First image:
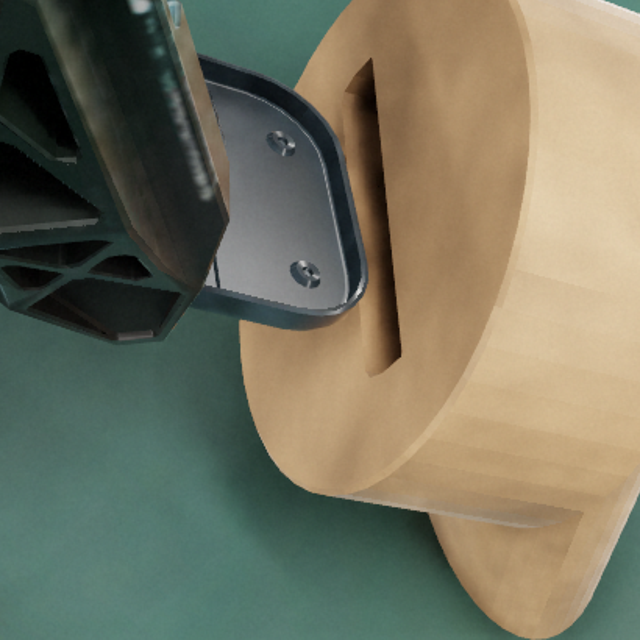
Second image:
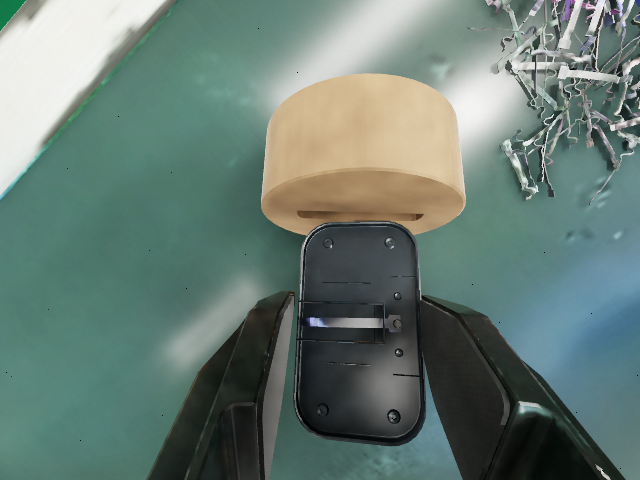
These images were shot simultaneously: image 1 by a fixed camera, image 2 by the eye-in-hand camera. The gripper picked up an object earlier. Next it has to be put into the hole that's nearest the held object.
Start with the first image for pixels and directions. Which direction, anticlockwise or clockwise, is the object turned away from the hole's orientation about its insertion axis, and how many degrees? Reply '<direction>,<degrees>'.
anticlockwise,10
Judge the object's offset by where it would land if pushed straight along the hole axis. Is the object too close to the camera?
No.
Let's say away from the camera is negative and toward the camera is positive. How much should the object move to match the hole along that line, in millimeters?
+1.3 mm
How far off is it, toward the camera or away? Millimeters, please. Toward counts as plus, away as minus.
-1.3 mm
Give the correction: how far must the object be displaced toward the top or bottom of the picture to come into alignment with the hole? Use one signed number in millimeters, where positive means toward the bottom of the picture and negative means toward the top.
-1.0 mm
